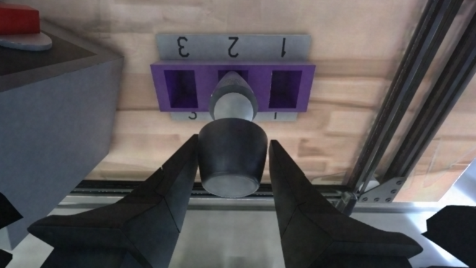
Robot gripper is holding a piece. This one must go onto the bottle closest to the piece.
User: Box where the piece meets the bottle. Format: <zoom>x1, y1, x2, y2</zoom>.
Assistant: <zoom>150, 80, 290, 220</zoom>
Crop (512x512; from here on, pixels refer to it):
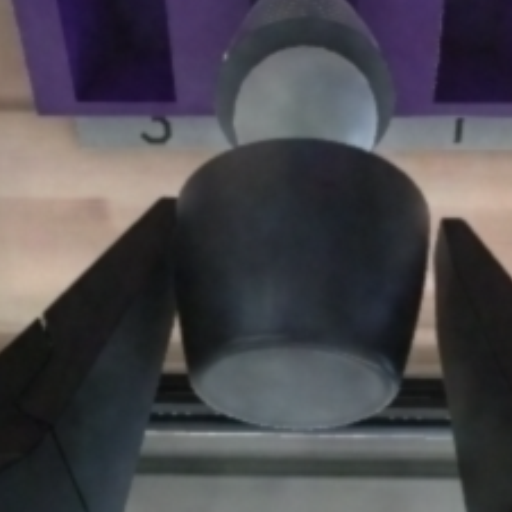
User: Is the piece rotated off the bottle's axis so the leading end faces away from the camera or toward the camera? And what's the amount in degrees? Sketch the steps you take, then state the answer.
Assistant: If it were straight, the piece would be seen about 33° from end-on
It's seen about 52° from end-on
Its back end leans 52 - 33 = 19° away from the camera, so its leading end points toward the camera
=> toward, 19°
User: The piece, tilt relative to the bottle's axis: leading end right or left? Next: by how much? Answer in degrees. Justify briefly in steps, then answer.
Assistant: Leading end at (302, 226)
30 mm back along its center line: (293, 384)
If it were straight, that would be at (298, 342)
The difference has a component of 3.6 px left
At about 6.88 px/mm, that's 3.6 / 6.88 = 0.5 mm
Its back end leans asin(0.5 / 30) = 1° that way, so its leading end points right
=> right, 1°
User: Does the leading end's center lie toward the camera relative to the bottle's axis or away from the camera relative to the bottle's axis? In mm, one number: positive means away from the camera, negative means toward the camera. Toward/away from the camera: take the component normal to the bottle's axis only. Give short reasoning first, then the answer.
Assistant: Leading end at (302, 226), bottle at (304, 151)
Gap along the axis ≈ 29.1 mm
Pushed straight on, it lands at (305, 152)
Its miss has a component of 0.8 px away from the camera
Scale that way ≈ 4.16 px/mm
Offset = 0.8 / 4.16 = 0.2 mm
=> +0.2
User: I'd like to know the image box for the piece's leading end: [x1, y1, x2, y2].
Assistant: [175, 136, 430, 293]
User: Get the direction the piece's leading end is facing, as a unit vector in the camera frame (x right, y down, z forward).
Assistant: [0.03, -0.76, 0.65]
